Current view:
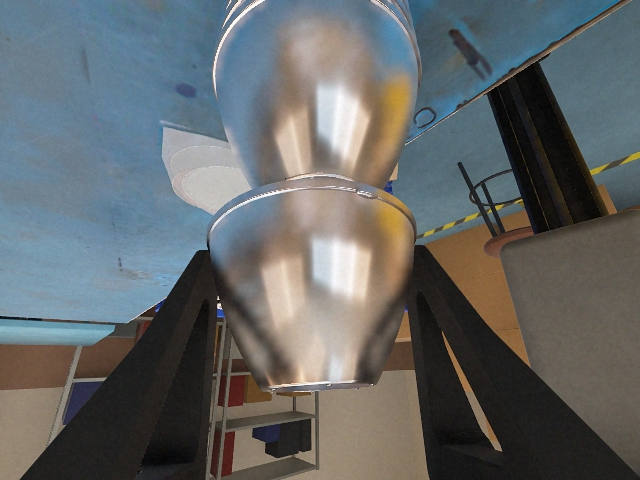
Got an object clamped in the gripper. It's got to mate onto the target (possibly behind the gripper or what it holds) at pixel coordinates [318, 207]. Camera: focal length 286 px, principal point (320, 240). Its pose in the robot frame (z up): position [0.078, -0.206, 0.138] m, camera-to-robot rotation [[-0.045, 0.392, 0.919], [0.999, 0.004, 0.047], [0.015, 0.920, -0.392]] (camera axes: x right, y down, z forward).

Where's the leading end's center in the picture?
(313, 246)
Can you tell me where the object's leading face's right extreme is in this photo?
(412, 242)
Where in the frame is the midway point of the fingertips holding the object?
(313, 254)
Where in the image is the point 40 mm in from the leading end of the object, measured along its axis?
(318, 369)
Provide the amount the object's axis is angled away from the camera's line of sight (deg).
61 deg
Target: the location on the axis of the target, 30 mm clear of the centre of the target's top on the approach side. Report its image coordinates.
(320, 309)
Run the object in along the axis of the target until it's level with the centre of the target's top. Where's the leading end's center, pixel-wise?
(312, 234)
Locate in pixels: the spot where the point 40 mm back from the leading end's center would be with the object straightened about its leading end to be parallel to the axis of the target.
(313, 370)
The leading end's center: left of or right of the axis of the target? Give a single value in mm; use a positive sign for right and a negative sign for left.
-2
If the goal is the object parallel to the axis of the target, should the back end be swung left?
Yes
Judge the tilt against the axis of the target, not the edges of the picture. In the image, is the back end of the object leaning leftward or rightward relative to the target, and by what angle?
Rightward, 2°
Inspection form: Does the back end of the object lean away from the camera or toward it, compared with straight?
The back end leans 7° toward the camera.
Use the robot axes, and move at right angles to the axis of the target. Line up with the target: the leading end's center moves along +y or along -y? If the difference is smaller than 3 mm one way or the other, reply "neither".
neither
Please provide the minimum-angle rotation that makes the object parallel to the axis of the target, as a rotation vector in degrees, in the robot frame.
[2, 7, 0]
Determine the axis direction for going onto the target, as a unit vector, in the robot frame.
[0.00, 0.00, -1.00]
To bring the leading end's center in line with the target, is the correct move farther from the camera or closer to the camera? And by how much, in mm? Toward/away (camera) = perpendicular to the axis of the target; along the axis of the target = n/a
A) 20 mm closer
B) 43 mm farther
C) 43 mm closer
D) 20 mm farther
A
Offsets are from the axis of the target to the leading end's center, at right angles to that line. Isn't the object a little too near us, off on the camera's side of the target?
No
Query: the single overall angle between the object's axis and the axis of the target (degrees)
7 deg
